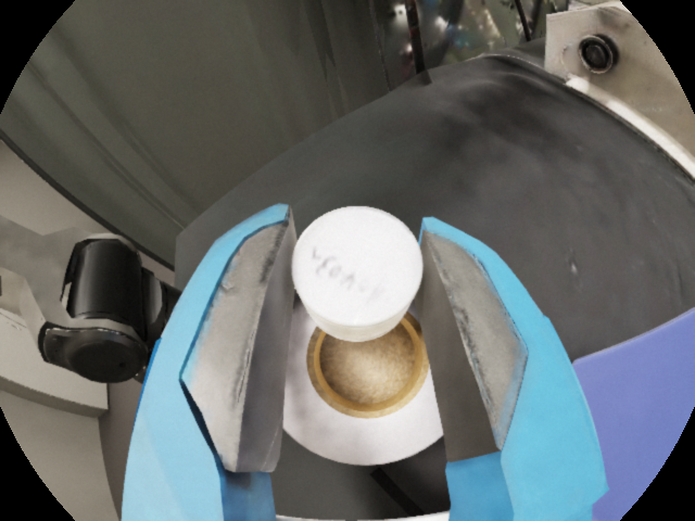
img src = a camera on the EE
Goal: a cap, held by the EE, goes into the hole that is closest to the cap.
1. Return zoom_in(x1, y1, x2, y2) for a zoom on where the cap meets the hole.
zoom_in(140, 121, 540, 521)
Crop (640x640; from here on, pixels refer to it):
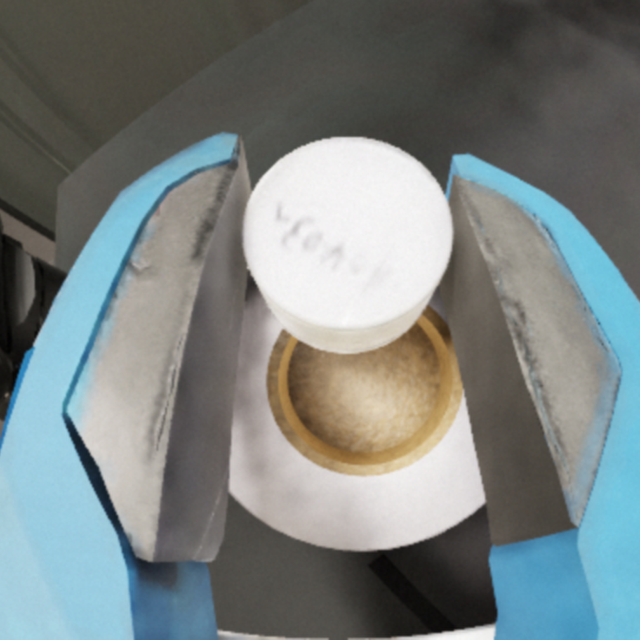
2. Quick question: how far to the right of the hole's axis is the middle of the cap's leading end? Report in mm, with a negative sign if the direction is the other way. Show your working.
Leading end at (347, 265), hole at (366, 381)
Gap along the axis ≈ 6.2 mm
Pushed straight in, it lands at (347, 270)
Its miss has a component of 17.5 px to the left
Scale that way ≈ 4.2 px/mm
Offset = 17.5 / 4.2 = 4.2 mm
Answer: -4.2
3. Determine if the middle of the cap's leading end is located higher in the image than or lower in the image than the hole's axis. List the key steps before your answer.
Leading end at (347, 265), hole at (366, 381)
Gap along the axis ≈ 6.2 mm
Pushed straight in, it lands at (347, 270)
Its miss has a component of 111.2 px toward the top of the picture
Scale that way ≈ 4.14 px/mm
Offset = 111.2 / 4.14 = 26.9 mm
Answer: Higher
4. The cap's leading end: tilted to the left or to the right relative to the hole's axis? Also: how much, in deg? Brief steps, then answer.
Leading end at (347, 265)
20 mm back along its center line: (347, 230)
If it were straight, that would be at (345, 241)
The difference has a component of 1.6 px to the right
At about 5.41 px/mm, that's 1.6 / 5.41 = 0.3 mm
Its back end leans asin(0.3 / 20) = 1° that way, so its leading end points to the left
Answer: 1° left
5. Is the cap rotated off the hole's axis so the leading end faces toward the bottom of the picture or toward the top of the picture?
Down
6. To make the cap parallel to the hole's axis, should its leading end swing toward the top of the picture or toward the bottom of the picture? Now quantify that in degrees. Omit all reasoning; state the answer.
6° up
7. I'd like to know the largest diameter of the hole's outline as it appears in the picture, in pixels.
175
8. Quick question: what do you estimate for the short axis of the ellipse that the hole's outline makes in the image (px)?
169
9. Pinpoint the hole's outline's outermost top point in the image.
(365, 294)
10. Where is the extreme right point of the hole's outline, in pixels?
(453, 377)
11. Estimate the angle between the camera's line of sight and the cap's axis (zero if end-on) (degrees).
19
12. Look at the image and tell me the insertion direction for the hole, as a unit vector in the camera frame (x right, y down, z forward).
[0.05, 0.32, 0.95]
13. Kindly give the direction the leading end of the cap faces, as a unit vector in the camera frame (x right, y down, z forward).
[0.03, 0.42, 0.91]
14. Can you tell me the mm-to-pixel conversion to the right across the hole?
4.3
